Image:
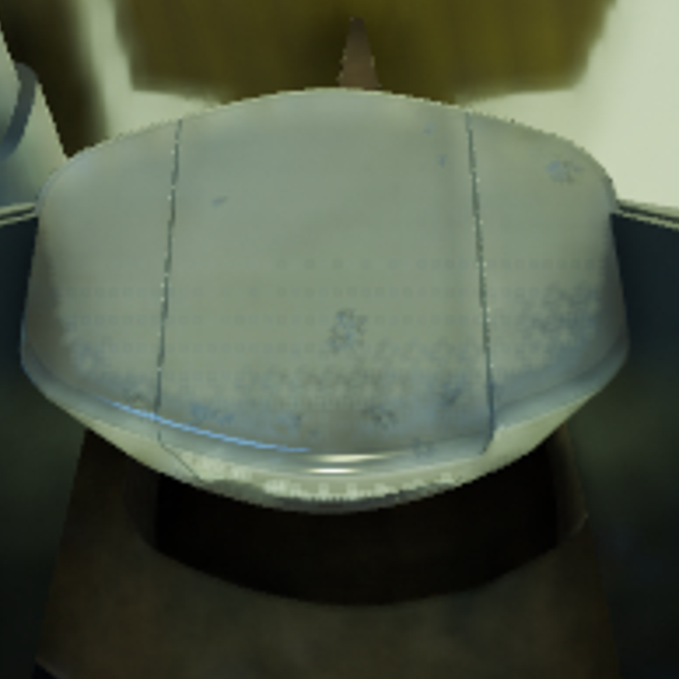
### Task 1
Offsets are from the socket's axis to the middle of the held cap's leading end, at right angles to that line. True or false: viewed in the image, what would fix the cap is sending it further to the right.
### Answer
True
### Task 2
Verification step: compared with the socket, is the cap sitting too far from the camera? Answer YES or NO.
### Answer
YES
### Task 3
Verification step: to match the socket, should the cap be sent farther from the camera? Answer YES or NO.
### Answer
NO
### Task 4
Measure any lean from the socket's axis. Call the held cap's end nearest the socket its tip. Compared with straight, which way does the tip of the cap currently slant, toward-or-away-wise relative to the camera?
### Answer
Away from the camera
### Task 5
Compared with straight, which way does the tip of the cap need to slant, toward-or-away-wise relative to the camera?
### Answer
Toward the camera
